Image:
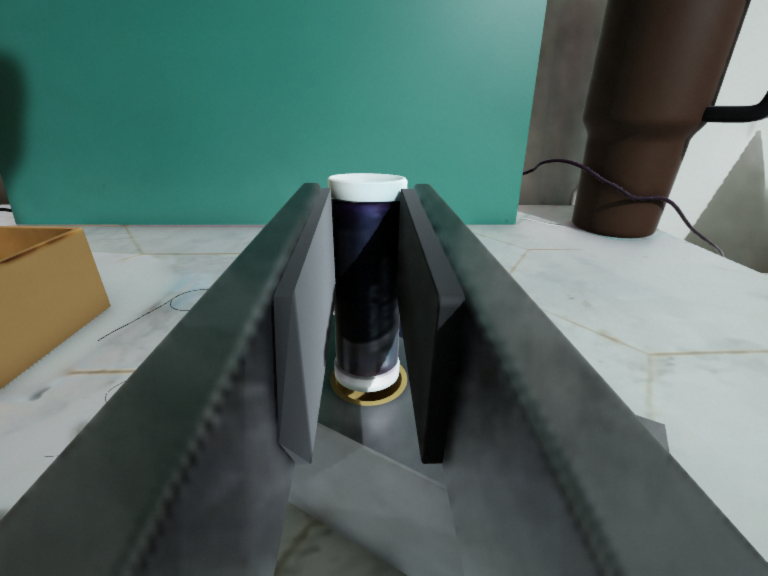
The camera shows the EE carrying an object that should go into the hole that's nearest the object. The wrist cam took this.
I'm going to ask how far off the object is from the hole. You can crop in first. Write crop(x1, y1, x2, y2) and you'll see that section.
crop(140, 110, 540, 510)
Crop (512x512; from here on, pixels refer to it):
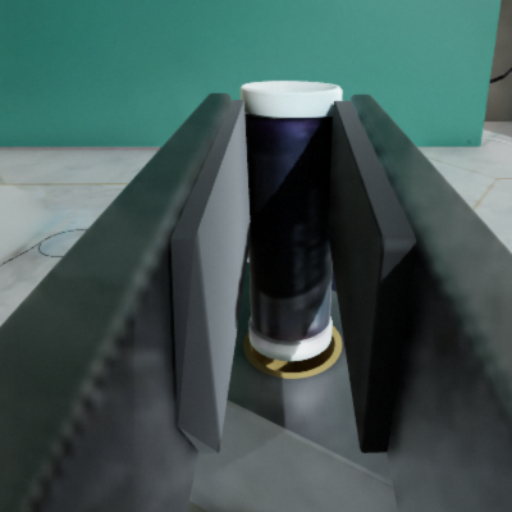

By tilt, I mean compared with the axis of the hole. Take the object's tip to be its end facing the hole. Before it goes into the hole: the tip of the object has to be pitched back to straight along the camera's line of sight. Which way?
Away from the lens

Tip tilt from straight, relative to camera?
4.3° toward the camera.

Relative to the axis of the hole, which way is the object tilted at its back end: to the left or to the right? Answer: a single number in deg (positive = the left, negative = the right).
-0.1

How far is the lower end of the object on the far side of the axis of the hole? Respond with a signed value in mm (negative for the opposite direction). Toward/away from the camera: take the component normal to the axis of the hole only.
0
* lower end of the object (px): x=290, y=336
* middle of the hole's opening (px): x=292, y=342
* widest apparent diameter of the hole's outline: 84 px
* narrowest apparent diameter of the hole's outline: 56 px
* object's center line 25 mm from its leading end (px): x=291, y=240
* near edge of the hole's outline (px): x=292, y=372
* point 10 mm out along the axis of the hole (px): x=293, y=308
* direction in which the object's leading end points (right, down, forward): [-0.02, 0.92, 0.39]
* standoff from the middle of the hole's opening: 2 mm
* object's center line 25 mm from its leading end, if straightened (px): x=290, y=244
